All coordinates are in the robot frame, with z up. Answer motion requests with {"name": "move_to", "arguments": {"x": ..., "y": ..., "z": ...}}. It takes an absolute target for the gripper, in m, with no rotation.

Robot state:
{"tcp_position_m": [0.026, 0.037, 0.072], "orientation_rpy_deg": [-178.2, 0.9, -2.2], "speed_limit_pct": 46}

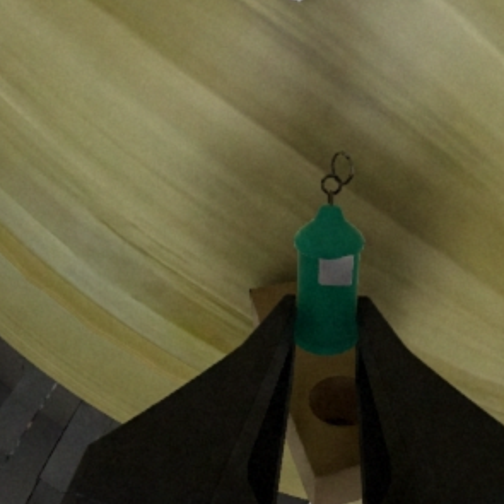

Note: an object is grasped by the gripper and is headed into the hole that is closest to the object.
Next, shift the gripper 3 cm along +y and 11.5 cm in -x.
{"name": "move_to", "arguments": {"x": -0.089, "y": 0.067, "z": 0.072}}

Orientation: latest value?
[-178.2, 0.9, -2.2]
